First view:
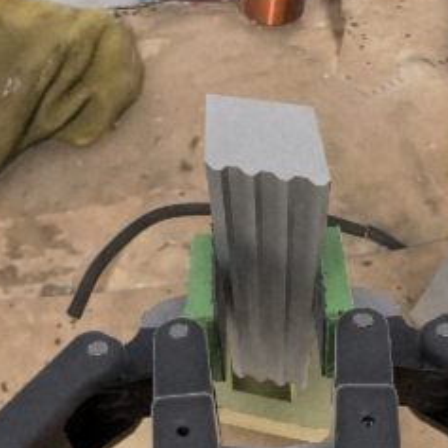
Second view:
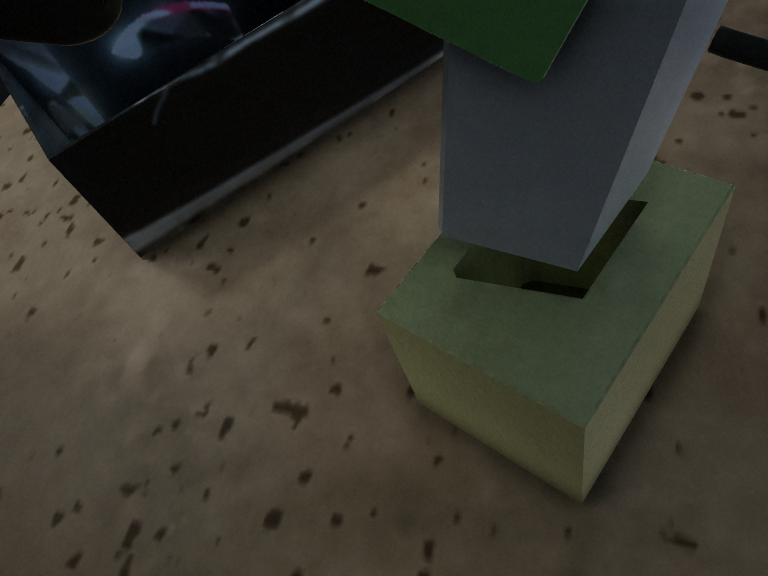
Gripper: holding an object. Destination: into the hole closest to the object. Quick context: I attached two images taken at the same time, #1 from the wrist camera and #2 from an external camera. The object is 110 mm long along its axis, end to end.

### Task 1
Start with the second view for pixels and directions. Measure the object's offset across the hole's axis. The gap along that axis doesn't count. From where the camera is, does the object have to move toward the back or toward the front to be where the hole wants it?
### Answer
back
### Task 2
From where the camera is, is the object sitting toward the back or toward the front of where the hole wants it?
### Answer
front
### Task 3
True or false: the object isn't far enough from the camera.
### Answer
True
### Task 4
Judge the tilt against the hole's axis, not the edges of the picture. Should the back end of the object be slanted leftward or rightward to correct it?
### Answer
It should be slanted leftward.
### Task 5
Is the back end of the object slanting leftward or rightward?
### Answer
It slants rightward.
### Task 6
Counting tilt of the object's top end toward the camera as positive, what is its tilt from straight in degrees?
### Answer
4°
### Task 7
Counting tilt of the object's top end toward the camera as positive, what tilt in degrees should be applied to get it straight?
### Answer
-4°
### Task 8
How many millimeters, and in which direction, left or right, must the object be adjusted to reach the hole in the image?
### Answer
0.8 mm, right
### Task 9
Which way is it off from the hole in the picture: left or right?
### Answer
Left
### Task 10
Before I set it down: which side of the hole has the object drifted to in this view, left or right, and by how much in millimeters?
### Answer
Left, 0.8 millimeters
